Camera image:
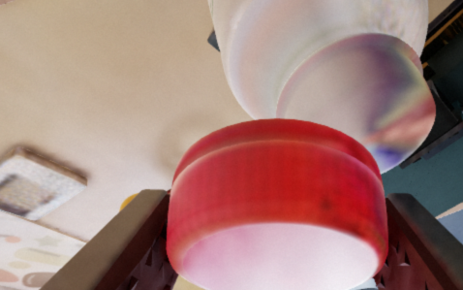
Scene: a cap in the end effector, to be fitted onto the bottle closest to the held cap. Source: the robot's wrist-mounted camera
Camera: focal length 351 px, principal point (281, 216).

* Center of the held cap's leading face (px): (277, 192)
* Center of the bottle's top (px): (364, 141)
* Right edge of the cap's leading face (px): (380, 172)
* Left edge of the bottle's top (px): (296, 166)
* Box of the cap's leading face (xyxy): [175, 116, 380, 238]
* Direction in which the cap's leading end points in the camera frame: [-0.01, -0.85, 0.52]
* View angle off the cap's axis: 55°
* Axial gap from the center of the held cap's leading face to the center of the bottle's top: 1.47 cm
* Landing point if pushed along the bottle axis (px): (264, 140)

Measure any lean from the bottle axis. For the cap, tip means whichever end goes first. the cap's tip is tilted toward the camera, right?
no

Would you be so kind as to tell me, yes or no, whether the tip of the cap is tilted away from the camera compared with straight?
Yes

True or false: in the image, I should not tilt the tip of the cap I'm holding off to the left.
False

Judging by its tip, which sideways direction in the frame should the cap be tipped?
Left

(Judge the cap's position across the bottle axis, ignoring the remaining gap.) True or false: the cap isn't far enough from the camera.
True

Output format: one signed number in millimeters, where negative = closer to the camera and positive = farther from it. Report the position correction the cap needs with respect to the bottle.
13.5
